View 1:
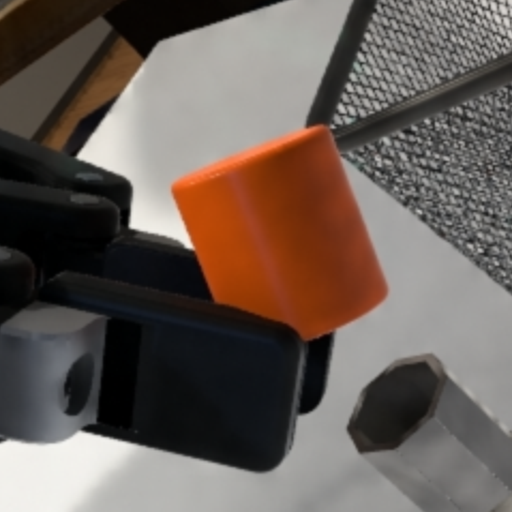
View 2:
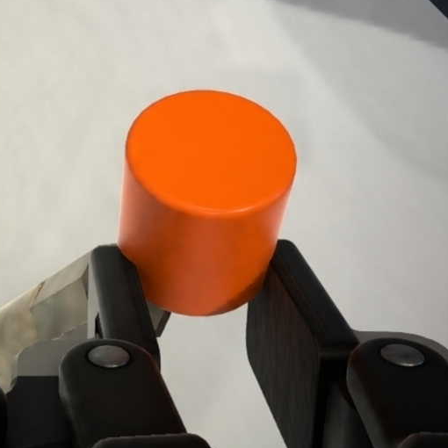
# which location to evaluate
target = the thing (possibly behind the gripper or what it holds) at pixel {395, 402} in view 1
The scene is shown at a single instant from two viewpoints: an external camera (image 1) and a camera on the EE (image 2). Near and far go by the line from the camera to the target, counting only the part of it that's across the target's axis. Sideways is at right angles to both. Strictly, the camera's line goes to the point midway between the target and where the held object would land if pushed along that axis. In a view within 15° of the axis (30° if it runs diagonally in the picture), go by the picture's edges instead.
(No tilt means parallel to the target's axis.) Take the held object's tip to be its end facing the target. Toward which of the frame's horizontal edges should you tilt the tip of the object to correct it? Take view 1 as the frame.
Toward the top edge
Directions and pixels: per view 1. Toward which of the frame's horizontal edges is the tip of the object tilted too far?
Toward the bottom edge
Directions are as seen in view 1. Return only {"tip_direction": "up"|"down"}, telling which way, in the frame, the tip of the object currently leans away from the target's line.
{"tip_direction": "down"}
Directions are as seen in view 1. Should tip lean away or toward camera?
away
